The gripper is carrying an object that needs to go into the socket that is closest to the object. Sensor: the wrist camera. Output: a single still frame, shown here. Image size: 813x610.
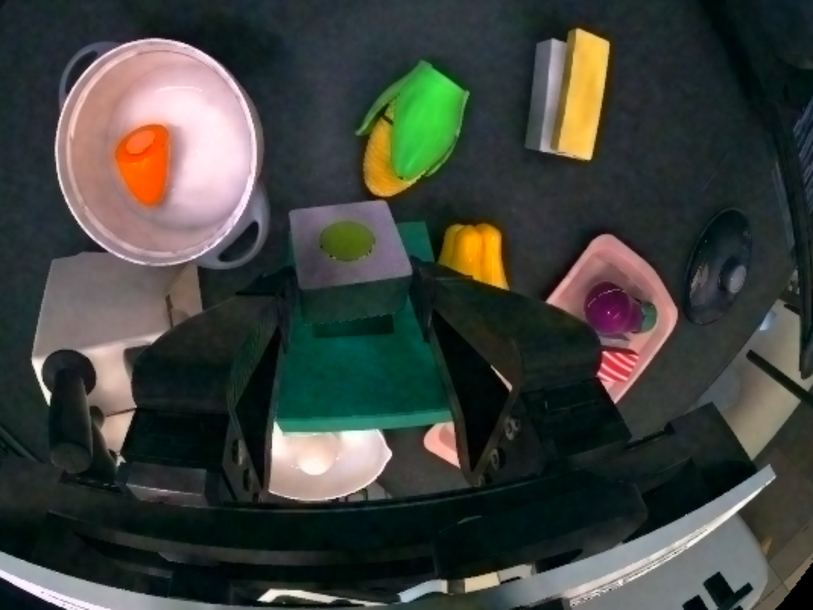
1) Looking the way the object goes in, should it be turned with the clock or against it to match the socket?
With it

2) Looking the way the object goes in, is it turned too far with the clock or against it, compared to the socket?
Against it

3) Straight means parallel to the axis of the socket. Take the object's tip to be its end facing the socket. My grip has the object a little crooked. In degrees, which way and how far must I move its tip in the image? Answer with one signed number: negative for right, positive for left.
-4.2°

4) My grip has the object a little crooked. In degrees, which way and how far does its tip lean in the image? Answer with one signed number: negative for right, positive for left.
4.2°

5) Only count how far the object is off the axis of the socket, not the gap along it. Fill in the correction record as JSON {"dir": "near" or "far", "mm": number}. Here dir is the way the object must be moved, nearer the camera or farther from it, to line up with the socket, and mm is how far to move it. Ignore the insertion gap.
{"dir": "far", "mm": 15}

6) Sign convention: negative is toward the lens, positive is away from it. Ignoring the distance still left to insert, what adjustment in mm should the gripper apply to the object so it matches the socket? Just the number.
15

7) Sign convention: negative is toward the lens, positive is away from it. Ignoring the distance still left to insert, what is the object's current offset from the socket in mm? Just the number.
-15

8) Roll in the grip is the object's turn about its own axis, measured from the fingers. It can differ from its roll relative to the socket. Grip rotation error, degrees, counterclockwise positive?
+7.1°

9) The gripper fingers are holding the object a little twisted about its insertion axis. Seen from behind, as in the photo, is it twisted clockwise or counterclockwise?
Counterclockwise

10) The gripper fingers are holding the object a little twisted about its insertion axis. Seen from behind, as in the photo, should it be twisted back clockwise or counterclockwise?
Clockwise

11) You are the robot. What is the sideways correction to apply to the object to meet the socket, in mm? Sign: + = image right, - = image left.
+2 mm
